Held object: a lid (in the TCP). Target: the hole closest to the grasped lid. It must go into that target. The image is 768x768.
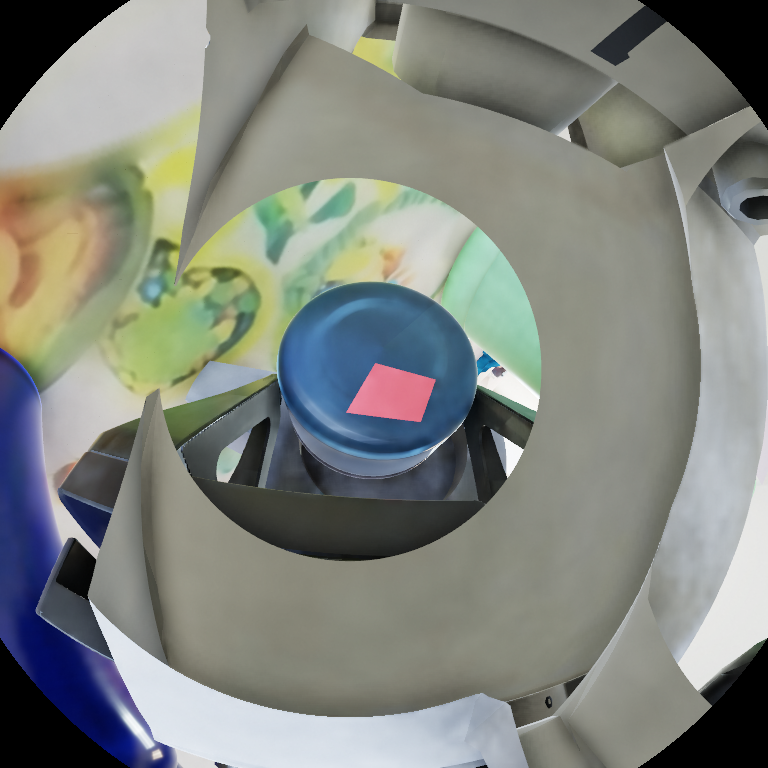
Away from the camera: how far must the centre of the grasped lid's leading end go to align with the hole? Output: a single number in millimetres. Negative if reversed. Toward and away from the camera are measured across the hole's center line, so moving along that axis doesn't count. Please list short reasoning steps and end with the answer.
Leading end at [370, 399], hole at [386, 435]
Gap along the axis ≈ 6.2 mm
Pushed straight in, it lands at [368, 407]
Its miss has a component of 22.1 px away from the camera
Scale that way ≈ 1.92 px/mm
Offset = 22.1 / 1.92 = 11.5 mm
So: -11.5

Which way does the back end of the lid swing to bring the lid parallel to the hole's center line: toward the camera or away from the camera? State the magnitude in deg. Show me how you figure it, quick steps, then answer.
Leading end at [370, 399]
30 mm back along its center line: [379, 363]
If it were straight, that would be at [380, 354]
The difference has a component of 9.0 px toward the camera
At about 2.05 px/mm, that's 9.0 / 2.05 = 4.4 mm
Its back end leans asin(4.4 / 30) = 8° that way, so its leading end points away from the camera
So: away, 8°
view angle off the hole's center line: 29°
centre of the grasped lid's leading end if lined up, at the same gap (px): [388, 428]
